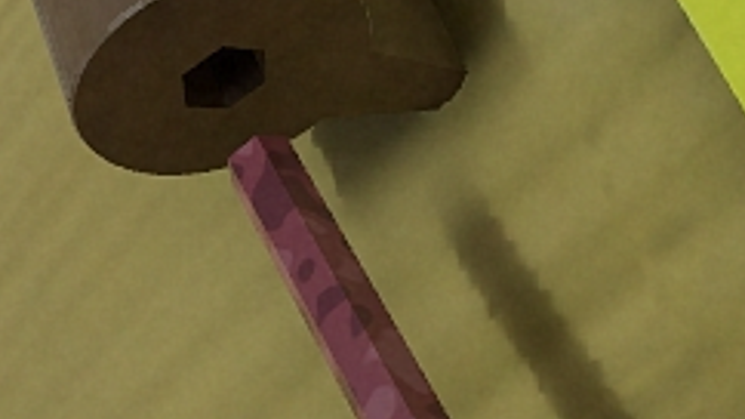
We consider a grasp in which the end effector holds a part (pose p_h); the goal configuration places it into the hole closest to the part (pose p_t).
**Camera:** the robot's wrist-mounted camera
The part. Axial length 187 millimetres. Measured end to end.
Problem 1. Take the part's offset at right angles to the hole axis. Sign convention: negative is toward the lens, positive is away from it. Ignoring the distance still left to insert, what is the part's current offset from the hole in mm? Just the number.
2
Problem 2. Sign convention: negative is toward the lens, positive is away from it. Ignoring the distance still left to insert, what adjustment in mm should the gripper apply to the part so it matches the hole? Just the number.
-2
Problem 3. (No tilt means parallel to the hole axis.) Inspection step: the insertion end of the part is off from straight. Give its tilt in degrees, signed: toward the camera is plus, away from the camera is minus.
-7°
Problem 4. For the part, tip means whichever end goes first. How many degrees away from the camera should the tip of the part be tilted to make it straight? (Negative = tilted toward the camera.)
-7°
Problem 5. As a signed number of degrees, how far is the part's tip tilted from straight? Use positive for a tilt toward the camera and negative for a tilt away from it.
-7°
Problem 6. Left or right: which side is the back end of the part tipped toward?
Right
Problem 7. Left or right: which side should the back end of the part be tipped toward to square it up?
Left
